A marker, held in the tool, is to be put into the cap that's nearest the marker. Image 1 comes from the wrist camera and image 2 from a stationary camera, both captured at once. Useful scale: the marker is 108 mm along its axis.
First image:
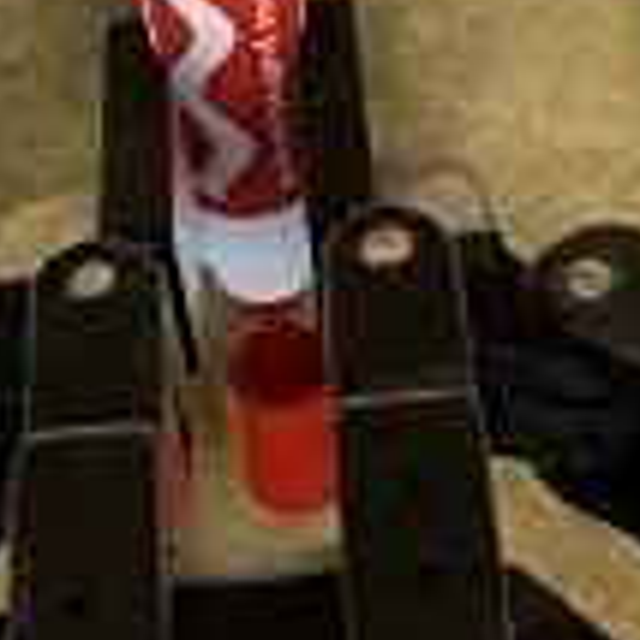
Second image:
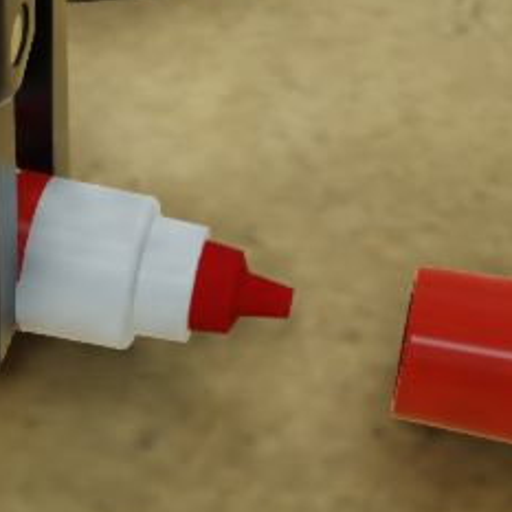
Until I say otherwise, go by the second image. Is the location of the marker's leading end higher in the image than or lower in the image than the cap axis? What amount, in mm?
Higher, 2 mm
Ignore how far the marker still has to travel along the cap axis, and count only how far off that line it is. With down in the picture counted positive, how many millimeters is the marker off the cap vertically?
-2 mm
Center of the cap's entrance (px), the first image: (284, 365)
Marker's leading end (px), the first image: (274, 317)
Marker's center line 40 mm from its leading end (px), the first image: (237, 85)
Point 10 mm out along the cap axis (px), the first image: (276, 315)
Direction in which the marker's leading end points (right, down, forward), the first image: [0.13, 0.71, 0.70]
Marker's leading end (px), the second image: (291, 303)
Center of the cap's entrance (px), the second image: (404, 340)
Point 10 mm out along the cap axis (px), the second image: (311, 323)
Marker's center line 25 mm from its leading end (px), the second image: (58, 257)
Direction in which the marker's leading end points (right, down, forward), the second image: [0.98, 0.19, 0.00]
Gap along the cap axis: 12 mm
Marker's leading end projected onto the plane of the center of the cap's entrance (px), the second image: (407, 324)
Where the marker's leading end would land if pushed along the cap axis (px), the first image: (285, 379)
